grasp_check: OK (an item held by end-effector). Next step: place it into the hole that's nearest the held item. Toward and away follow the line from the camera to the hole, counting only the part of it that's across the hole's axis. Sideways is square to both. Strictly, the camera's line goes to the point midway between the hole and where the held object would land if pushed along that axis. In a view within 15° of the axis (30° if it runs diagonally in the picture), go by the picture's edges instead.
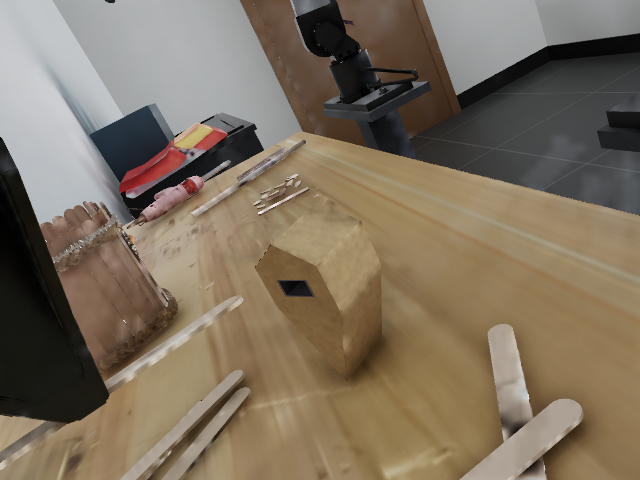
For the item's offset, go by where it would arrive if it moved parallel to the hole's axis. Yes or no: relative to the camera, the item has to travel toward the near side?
Yes

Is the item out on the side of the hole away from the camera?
Yes

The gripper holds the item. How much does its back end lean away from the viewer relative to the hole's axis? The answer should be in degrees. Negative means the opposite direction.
1

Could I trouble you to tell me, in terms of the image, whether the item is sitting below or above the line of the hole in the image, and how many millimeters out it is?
Above, 12.4 mm

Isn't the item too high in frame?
Yes

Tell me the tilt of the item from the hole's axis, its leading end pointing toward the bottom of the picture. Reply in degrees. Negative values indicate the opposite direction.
8

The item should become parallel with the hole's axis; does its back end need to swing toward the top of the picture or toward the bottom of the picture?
Down
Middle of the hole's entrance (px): (295,288)
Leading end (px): (240,297)
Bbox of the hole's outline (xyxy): [278, 281, 312, 296]
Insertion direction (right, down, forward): [0.56, -0.55, 0.62]
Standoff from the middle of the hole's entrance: 17.5 mm
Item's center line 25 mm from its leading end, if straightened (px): (192,342)
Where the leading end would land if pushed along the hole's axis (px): (269,269)
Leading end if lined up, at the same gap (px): (267,317)
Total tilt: 8°
